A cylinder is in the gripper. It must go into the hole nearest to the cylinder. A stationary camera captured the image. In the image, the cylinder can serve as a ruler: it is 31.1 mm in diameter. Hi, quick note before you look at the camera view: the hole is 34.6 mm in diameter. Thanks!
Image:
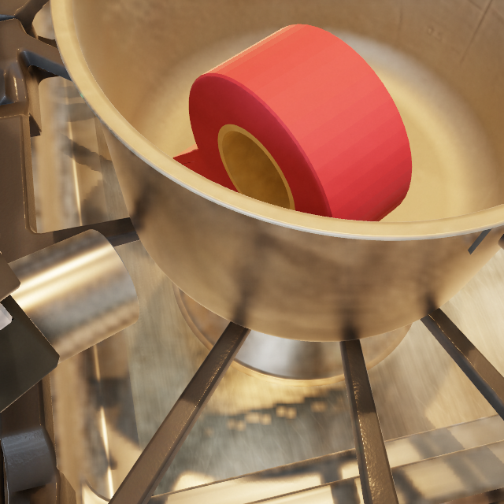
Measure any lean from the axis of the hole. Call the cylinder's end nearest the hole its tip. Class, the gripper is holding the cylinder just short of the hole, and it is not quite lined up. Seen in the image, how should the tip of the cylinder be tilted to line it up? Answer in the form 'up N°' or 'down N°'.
up 9°
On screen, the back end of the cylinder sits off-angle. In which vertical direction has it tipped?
Up
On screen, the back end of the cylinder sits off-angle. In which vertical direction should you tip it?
Down
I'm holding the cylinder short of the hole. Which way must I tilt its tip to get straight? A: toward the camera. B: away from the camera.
A
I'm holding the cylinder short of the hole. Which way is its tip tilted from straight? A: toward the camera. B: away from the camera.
B
